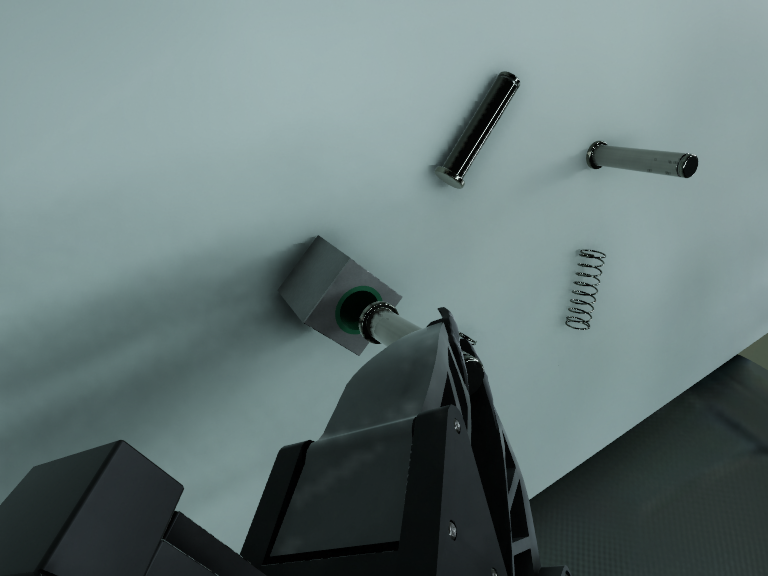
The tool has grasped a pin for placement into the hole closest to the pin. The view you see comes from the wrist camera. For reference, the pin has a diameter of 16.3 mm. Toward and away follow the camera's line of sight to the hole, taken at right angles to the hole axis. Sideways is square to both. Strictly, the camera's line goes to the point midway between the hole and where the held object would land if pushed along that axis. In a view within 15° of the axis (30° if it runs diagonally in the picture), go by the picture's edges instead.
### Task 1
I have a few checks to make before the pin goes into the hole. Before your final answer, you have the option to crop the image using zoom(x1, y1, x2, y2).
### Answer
zoom(290, 260, 420, 390)
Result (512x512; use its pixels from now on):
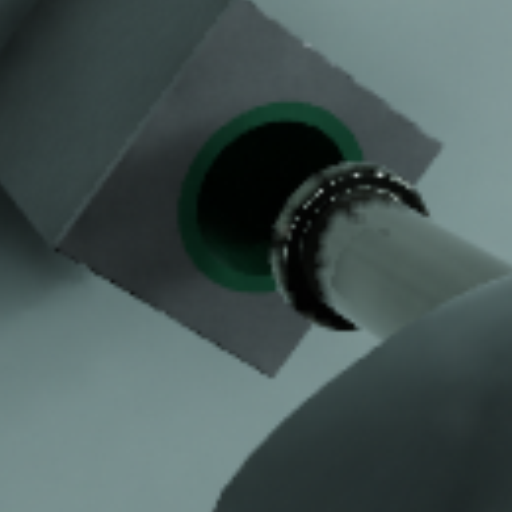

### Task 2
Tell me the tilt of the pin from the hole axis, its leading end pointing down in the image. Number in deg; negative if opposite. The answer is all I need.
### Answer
5

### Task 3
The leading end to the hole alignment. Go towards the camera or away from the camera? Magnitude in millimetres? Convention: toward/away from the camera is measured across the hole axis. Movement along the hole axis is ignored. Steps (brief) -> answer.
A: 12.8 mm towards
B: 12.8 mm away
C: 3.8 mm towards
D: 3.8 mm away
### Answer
Leading end at (346, 242), hole at (274, 198)
Gap along the axis ≈ 20.5 mm
Pushed straight in, it lands at (261, 168)
Its miss has a component of 29.9 px towards the camera
Scale that way ≈ 7.97 px/mm
Offset = 29.9 / 7.97 = 3.8 mm
So: D

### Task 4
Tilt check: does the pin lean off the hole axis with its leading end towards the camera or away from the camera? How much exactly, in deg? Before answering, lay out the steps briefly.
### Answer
Leading end at (346, 242)
10 mm back along its center line: (392, 271)
If it were straight, that would be at (393, 284)
The difference has a component of 8.4 px towards the camera
At about 8.69 px/mm, that's 8.4 / 8.69 = 1.0 mm
Its tail end leans asin(1.0 / 10) = 6° that way, so its leading end points away from the camera
So: away, 6°

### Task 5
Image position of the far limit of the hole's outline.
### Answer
(325, 244)

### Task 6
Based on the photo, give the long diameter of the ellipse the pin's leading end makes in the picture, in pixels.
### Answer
170 px

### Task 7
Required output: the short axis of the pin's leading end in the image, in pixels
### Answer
146 px

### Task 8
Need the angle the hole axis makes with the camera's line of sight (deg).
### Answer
33°
